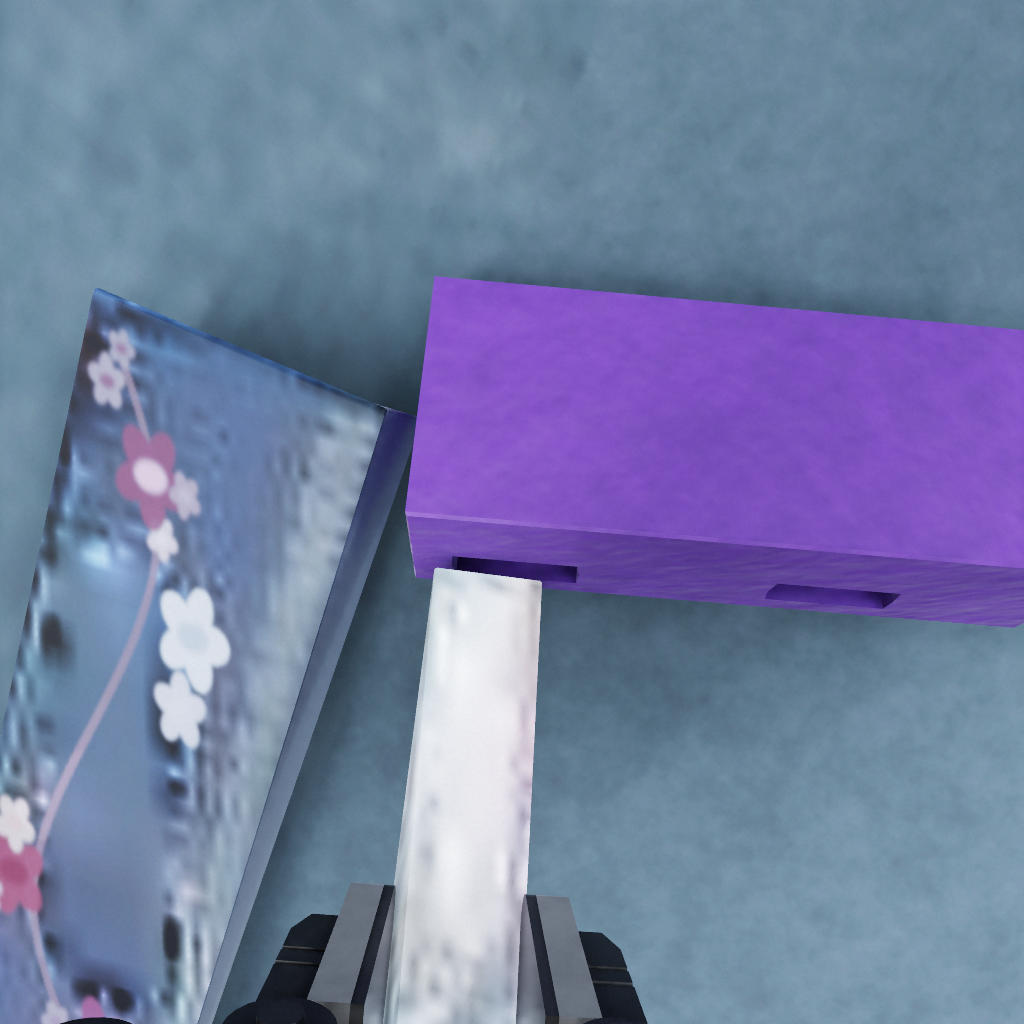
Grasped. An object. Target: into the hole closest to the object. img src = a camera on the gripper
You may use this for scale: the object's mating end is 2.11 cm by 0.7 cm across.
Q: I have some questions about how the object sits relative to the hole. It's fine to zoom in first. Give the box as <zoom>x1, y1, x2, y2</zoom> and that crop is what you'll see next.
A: <zoom>150, 464, 710, 1024</zoom>
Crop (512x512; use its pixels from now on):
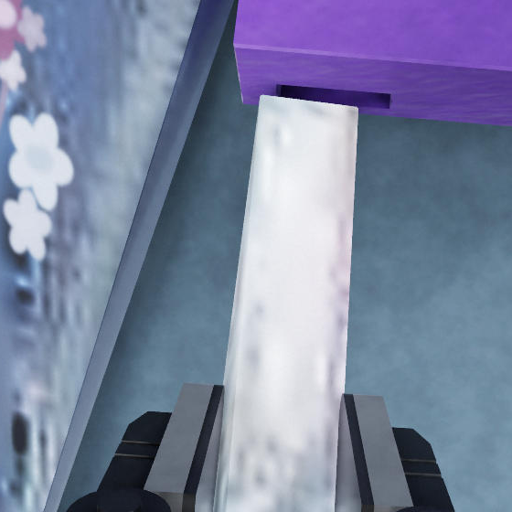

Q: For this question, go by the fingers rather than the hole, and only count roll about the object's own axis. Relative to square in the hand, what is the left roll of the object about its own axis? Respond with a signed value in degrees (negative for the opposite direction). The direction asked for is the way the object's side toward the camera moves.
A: -8

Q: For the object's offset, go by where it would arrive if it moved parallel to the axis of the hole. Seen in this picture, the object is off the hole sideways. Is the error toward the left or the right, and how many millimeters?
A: Toward the left, 5.0 mm

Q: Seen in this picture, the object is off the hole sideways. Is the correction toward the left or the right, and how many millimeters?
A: Toward the right, 5.0 mm

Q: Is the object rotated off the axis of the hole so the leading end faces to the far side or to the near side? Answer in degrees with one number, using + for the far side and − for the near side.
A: 1

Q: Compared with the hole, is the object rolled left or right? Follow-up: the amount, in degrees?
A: 9° right

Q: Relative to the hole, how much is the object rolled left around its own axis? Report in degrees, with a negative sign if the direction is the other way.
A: -9

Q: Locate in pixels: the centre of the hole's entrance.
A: (334, 96)

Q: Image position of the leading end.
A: (308, 105)

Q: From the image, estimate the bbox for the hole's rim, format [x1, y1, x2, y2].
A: [276, 84, 391, 108]

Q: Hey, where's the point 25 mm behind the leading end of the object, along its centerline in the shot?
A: (297, 231)

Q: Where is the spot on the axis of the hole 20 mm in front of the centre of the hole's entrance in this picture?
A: (326, 195)

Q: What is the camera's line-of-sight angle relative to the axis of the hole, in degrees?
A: 72

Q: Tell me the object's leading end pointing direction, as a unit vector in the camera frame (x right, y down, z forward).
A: [0.07, -0.91, 0.40]

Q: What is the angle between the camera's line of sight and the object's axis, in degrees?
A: 71

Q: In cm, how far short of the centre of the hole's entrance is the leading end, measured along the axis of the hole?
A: 0.25 cm

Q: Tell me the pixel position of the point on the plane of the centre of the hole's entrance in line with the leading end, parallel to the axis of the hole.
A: (309, 93)

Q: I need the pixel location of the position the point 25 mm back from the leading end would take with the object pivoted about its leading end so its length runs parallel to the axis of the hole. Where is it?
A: (297, 232)

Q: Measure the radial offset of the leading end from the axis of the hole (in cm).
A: 0.51
